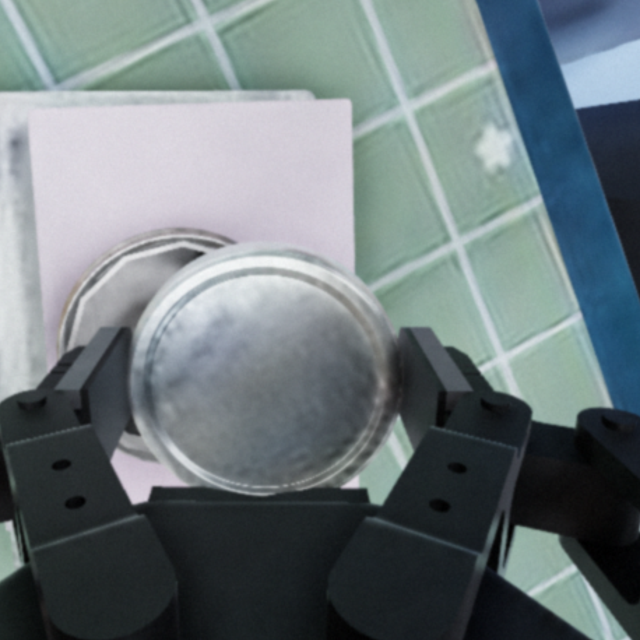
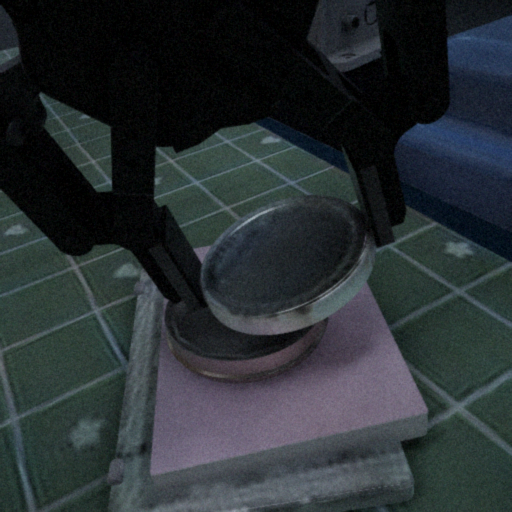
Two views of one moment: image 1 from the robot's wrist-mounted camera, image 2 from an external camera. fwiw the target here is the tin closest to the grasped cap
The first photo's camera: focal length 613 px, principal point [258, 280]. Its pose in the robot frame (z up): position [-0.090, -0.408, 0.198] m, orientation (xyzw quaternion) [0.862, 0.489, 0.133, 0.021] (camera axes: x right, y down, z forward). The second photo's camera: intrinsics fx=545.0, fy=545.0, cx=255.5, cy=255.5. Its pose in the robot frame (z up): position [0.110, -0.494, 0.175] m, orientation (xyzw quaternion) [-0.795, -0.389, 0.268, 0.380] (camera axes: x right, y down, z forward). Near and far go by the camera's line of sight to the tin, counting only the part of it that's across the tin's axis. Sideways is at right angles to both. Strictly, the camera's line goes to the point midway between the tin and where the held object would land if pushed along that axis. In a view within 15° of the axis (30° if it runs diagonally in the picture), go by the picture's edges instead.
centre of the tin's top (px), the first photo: [182, 353]
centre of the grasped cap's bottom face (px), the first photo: [264, 371]
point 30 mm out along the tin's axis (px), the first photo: [194, 391]
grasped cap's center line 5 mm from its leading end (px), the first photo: [264, 379]
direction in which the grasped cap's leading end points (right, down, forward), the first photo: [0.02, -0.23, 0.97]
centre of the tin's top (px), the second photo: [243, 302]
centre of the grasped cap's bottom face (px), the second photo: [288, 266]
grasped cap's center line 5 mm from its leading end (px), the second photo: [283, 257]
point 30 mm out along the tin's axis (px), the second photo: [231, 239]
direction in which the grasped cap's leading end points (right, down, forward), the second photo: [0.35, 0.72, 0.59]
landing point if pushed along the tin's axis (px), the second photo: [291, 297]
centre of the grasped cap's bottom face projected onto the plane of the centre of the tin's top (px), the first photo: [252, 354]
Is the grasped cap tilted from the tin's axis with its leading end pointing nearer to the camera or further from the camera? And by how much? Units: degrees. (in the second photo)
3.3° further
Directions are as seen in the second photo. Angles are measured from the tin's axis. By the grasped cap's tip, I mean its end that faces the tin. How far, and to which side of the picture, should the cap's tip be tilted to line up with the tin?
13.5° to the left
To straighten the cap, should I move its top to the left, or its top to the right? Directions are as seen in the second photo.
Top to the right
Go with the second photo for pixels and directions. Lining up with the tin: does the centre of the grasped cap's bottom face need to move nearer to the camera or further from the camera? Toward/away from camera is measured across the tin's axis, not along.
further
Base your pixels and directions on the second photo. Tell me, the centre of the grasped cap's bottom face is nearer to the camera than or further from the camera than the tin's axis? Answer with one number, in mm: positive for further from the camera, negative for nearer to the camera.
-2
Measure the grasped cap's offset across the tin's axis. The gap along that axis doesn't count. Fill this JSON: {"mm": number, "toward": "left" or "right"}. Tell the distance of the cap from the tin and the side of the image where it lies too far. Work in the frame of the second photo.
{"mm": 19, "toward": "right"}
